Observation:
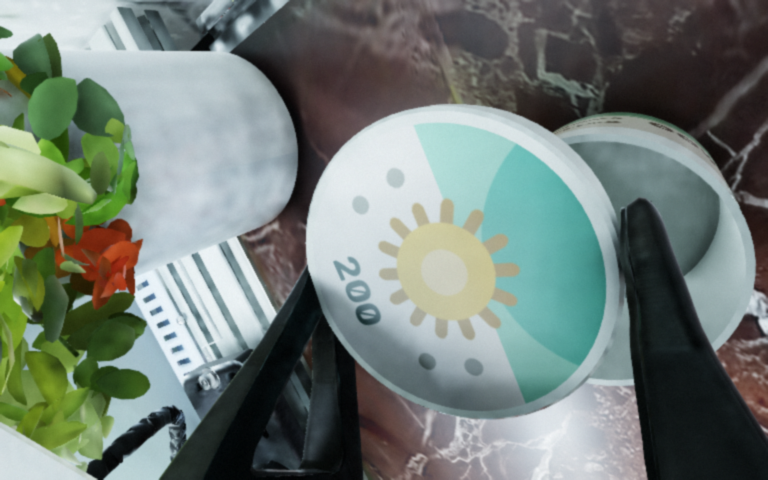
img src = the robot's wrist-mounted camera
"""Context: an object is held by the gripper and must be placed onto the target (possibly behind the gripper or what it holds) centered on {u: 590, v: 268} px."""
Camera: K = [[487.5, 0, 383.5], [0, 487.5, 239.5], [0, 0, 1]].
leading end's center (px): (459, 257)
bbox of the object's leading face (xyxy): [334, 105, 623, 387]
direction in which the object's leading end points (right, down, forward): [0.45, -0.30, 0.84]
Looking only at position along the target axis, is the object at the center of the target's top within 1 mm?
no
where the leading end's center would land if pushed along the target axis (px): (485, 231)
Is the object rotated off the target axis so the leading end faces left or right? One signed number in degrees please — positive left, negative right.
1
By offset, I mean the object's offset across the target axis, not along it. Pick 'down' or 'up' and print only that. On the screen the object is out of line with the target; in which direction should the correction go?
down
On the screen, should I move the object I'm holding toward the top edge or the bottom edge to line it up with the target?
bottom
